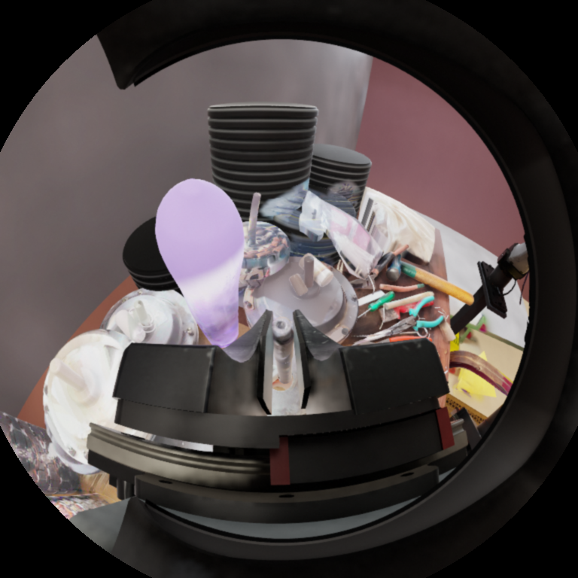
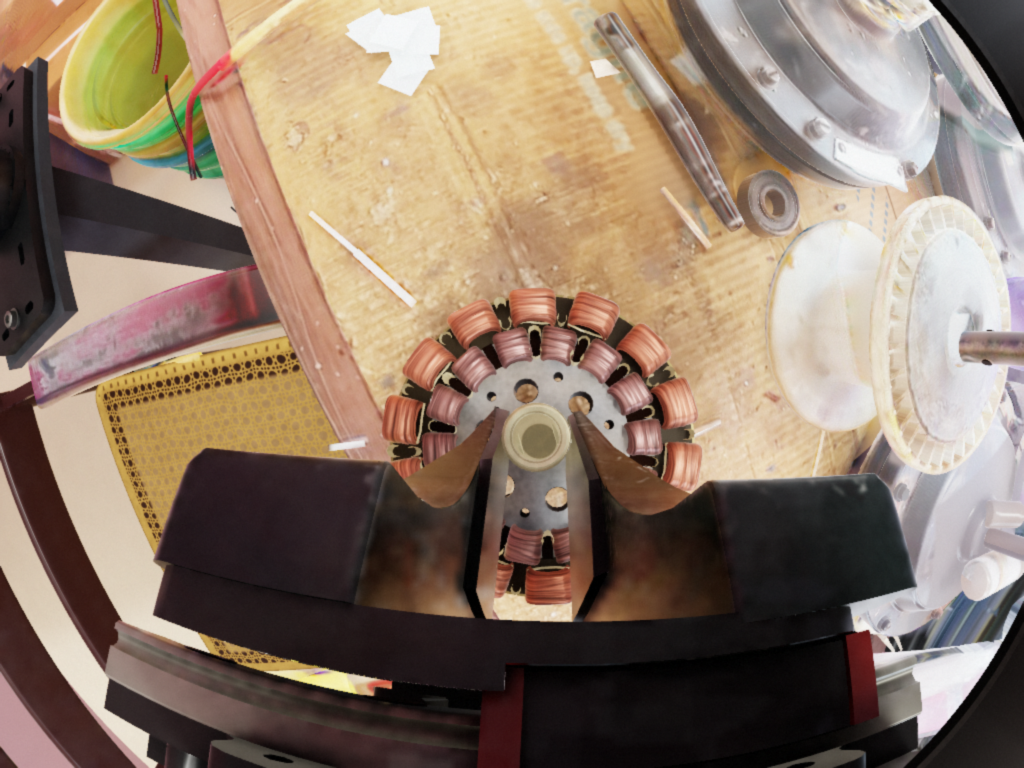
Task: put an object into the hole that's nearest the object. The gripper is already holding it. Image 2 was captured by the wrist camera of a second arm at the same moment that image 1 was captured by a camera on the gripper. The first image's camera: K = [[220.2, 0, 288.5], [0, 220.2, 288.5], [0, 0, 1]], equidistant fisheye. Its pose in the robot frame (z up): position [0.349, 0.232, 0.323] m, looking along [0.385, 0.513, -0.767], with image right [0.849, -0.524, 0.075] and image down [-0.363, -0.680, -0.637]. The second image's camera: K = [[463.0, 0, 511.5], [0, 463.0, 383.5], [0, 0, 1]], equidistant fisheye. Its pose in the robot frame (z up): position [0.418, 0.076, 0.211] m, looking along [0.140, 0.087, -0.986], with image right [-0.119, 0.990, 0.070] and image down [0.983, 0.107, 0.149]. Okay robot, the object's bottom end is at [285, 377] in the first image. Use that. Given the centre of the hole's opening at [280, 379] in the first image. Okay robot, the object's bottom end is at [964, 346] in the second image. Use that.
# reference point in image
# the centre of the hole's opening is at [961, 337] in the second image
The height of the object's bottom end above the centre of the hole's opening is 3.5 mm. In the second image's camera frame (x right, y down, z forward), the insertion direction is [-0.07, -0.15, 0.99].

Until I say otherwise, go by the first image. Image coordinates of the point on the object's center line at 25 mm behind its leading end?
[284, 370]

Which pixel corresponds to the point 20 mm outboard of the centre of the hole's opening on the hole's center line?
[281, 373]

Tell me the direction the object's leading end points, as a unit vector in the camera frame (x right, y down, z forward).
[0.00, 0.63, 0.78]

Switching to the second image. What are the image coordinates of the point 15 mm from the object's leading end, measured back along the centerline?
[991, 347]

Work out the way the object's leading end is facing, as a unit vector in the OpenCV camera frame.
[-0.11, -0.08, 0.99]

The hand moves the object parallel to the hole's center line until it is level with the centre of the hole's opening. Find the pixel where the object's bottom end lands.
[958, 345]

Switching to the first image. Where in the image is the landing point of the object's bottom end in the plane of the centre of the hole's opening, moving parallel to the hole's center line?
[285, 378]

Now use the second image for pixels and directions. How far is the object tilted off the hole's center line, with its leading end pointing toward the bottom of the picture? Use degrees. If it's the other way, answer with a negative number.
4

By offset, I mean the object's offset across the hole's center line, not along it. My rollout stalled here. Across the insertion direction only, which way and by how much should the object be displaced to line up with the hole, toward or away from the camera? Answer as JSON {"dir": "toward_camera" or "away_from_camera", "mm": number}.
{"dir": "away_from_camera", "mm": 2.5}

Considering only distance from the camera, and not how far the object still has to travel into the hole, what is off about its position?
It is too close to the camera
